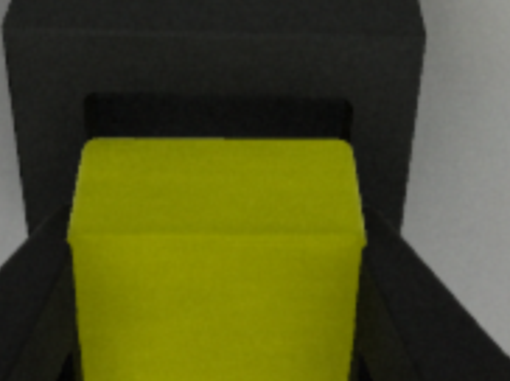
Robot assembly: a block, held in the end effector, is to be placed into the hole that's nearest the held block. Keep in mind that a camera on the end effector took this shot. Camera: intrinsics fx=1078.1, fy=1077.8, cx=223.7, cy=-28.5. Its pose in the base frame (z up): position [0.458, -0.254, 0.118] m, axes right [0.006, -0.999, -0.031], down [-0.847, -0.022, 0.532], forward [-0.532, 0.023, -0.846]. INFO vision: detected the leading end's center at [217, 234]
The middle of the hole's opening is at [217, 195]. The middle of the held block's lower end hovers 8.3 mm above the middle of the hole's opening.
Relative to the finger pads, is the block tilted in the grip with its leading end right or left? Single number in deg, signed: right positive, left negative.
0
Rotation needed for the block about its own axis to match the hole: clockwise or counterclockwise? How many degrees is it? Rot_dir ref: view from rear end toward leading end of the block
0°
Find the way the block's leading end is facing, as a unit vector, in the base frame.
[-0.02, 0.03, -1.00]
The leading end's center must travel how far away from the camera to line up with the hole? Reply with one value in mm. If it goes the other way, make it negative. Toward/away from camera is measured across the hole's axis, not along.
2.2
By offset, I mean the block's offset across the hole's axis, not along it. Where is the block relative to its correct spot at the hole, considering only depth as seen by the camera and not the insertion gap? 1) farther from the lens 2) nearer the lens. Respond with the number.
2
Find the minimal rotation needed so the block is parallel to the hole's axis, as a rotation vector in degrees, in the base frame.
[-2, -1, 0]
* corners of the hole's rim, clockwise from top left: [82, 91], [354, 98], [337, 288], [97, 281]
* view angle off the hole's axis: 44°
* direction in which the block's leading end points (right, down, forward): [0.00, -0.51, 0.86]
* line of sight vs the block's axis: 45°
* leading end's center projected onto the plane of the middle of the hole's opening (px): [220, 181]
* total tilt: 2°
